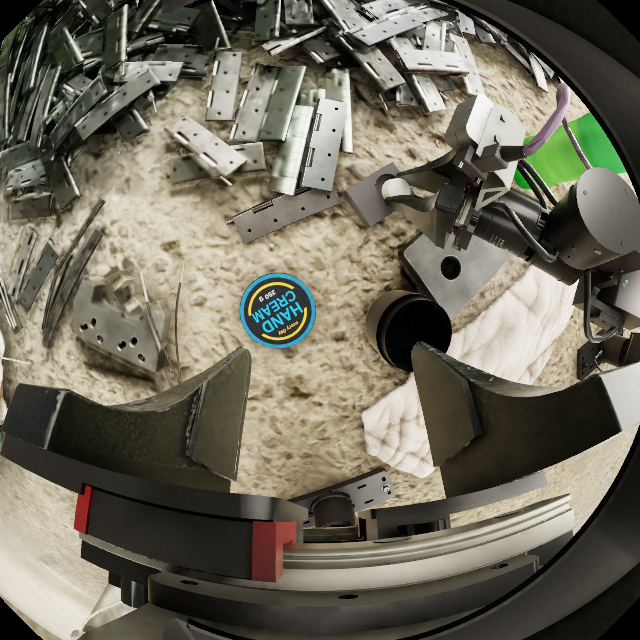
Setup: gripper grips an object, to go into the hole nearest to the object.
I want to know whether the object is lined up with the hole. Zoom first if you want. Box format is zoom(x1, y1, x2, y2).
zoom(330, 130, 430, 230)
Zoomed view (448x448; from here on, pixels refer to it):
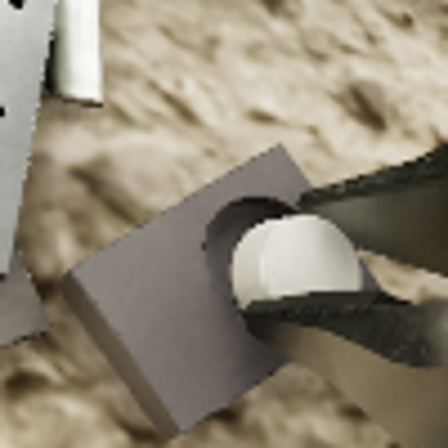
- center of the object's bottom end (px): (280, 278)
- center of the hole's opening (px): (264, 254)
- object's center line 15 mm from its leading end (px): (313, 273)
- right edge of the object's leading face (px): (328, 285)
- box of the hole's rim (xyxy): [203, 196, 323, 314]
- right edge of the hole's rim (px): (323, 260)
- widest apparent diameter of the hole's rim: 126 px
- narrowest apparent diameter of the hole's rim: 111 px
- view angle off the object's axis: 34 degrees
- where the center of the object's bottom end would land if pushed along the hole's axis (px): (272, 283)

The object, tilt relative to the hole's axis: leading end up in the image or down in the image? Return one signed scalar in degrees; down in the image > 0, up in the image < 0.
-7

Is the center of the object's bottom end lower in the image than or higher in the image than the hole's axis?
lower

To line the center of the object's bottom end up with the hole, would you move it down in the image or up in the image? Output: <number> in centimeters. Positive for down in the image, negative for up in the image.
-0.77
